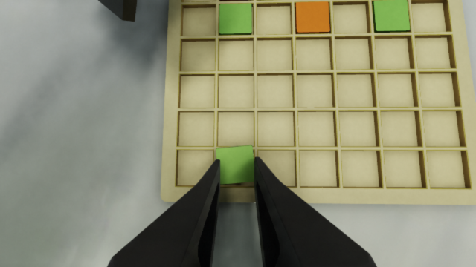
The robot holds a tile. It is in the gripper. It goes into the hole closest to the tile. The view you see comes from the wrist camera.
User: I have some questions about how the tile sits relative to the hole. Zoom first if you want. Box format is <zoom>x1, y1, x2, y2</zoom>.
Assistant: <zoom>190, 130, 290, 230</zoom>
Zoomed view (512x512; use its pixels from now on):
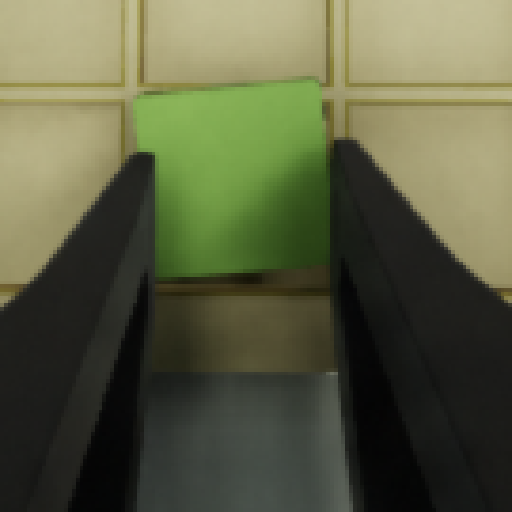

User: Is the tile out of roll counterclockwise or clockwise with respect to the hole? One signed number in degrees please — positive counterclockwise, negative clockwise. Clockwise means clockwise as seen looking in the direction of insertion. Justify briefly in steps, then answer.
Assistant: Across its leading end, its midline runs from (145, 181) to (328, 165)
Matched to the hole, that would run from (145, 172) to (328, 174)
So it's rolled about 5° counterclockwise
Final answer: 5

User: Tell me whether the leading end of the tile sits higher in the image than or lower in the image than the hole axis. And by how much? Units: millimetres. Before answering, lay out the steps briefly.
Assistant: Leading end at (236, 173), hole at (234, 196)
Gap along the axis ≈ 3.3 mm
Pushed straight in, it lands at (237, 171)
Its miss has a component of 24.8 px up in the image
Scale that way ≈ 7.26 px/mm
Offset = 24.8 / 7.26 = 3.4 mm
Final answer: 3.4 mm higher
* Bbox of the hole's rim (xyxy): [137, 103, 330, 292]
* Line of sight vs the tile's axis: 15°
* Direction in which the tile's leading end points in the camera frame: [0.05, -0.09, 0.99]
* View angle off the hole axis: 6°
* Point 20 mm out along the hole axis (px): (227, 214)
